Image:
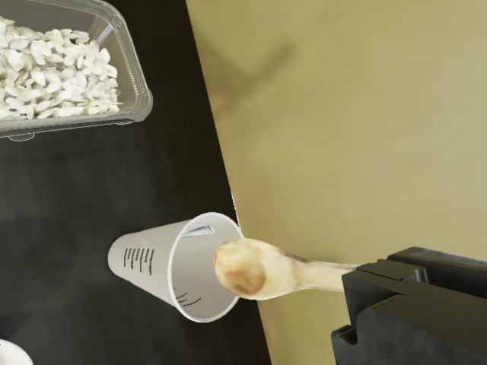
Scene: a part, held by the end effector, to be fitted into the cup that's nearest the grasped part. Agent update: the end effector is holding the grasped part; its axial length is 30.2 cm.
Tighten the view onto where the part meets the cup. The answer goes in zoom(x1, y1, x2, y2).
zoom(70, 85, 350, 365)
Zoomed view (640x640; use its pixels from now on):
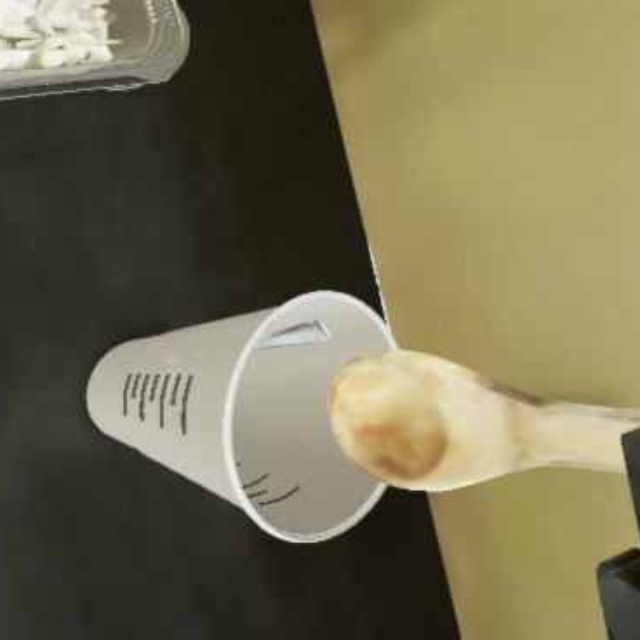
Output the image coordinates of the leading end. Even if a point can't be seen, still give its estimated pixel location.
[334, 414]
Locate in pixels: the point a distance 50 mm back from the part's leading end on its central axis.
[419, 425]
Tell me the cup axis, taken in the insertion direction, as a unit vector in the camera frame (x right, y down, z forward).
[-0.74, 0.13, 0.66]
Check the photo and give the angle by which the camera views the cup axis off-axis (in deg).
42°
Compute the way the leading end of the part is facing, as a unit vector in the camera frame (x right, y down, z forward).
[-0.63, 0.17, 0.76]
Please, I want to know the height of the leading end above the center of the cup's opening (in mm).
11 mm
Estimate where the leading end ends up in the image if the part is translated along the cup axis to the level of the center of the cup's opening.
[316, 412]
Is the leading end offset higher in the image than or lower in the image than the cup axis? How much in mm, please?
Lower, 1 mm
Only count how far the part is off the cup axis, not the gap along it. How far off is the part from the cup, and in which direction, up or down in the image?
1 mm down
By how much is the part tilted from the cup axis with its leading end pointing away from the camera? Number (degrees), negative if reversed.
9
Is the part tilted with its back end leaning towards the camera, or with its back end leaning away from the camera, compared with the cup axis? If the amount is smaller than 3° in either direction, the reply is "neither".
Towards
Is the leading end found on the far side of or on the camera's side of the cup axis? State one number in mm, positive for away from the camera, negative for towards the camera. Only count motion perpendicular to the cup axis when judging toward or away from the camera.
-8
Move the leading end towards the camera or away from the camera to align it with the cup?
Away
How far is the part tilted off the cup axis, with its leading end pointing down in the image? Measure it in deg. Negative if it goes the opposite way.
0
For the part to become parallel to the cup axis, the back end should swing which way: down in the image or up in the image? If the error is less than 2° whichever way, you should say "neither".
neither
